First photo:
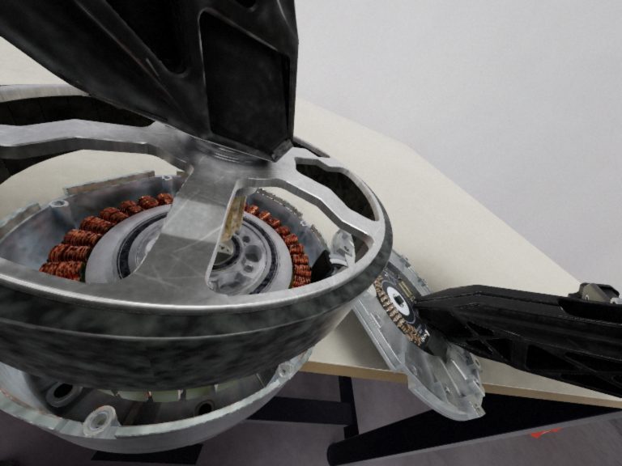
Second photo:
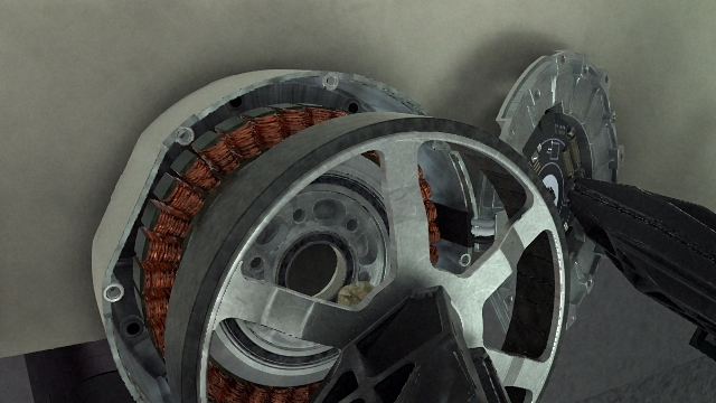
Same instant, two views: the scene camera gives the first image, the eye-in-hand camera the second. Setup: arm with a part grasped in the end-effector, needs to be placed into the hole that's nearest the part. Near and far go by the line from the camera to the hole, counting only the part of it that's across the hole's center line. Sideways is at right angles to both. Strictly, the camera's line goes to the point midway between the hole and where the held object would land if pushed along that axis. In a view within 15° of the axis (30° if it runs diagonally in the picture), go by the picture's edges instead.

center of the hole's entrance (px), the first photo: (210, 247)
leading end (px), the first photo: (221, 235)
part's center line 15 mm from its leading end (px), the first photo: (226, 194)
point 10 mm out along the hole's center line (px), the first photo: (212, 225)
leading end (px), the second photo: (349, 296)
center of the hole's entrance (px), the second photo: (317, 273)
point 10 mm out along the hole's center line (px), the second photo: (336, 287)
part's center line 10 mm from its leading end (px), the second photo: (370, 312)
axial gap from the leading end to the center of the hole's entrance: 9.5 mm
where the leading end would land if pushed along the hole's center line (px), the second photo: (330, 283)
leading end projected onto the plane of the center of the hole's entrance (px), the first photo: (218, 255)
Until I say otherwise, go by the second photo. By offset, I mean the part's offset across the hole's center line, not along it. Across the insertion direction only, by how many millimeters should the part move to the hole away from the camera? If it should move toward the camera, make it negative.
-4.7 mm
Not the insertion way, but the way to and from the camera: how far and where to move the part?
4.7 mm closer to the camera
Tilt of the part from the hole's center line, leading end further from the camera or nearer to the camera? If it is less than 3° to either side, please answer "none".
none
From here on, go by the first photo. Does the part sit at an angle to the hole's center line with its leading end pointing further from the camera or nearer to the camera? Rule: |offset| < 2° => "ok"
ok
